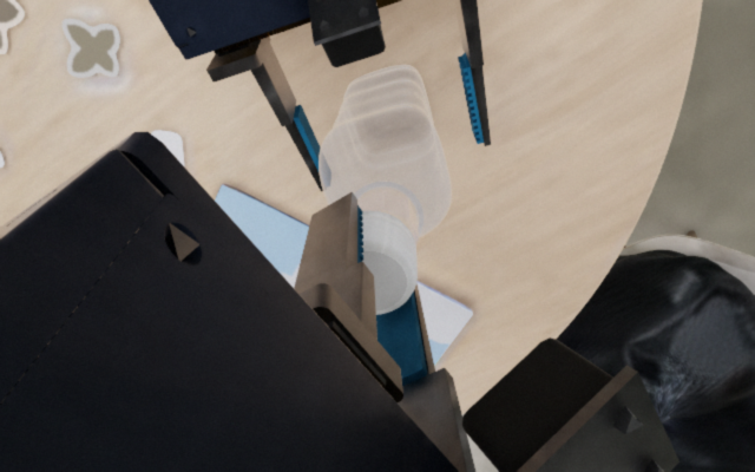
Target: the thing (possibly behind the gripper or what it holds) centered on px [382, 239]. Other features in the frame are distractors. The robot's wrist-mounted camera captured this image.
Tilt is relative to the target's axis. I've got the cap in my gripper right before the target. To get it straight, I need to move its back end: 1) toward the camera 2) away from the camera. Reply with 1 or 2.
1
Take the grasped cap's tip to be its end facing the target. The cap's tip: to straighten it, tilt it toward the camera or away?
Away, by 6°.
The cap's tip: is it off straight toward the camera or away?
Toward, by 6°.
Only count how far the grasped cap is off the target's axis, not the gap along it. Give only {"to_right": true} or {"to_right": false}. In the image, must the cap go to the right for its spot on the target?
{"to_right": true}
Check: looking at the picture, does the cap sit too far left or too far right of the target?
Too far left
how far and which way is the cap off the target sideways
3.8 mm left
